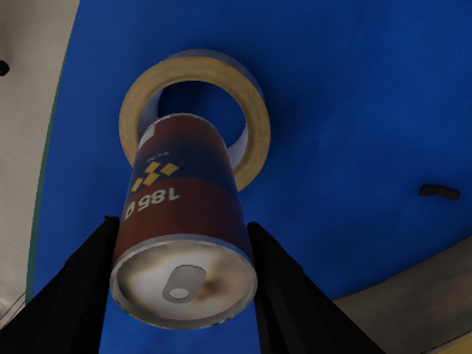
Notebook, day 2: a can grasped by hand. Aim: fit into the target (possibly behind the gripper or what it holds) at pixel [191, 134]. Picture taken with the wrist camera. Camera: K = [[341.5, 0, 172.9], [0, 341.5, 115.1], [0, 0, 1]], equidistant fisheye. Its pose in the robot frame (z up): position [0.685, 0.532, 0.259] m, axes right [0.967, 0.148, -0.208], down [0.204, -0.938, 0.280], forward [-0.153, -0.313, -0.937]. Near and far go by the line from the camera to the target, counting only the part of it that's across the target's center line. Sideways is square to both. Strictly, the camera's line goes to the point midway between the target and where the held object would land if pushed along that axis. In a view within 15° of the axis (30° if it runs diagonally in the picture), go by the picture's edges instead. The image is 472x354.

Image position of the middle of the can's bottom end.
(181, 152)

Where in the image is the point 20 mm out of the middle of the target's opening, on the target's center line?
(186, 144)

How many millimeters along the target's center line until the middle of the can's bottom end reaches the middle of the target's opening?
33.9 mm

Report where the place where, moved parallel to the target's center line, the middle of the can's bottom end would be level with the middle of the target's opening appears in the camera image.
(191, 133)

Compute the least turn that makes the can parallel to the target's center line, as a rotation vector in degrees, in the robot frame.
[-4, -12, 0]

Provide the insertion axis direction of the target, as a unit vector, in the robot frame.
[0.00, 0.00, -1.00]

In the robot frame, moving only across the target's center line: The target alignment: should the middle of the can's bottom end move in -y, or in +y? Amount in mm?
0.6 mm -y

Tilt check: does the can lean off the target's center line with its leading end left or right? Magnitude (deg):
12° left

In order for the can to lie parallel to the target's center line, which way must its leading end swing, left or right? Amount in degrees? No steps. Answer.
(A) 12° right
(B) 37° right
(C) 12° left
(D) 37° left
A

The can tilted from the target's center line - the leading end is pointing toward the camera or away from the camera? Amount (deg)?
1° toward
